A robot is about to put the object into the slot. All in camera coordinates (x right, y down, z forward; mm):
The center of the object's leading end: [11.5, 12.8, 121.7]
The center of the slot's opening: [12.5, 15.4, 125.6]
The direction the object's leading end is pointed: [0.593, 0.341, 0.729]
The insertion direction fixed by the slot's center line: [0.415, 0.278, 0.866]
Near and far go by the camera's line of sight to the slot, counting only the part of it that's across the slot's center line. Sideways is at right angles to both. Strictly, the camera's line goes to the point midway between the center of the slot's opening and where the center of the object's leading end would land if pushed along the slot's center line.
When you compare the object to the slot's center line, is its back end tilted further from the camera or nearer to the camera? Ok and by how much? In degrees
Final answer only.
Further, 13°
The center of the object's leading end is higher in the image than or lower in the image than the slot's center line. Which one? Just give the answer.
Higher
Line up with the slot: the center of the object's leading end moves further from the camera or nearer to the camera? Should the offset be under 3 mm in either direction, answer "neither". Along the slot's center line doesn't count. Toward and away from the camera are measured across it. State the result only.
neither
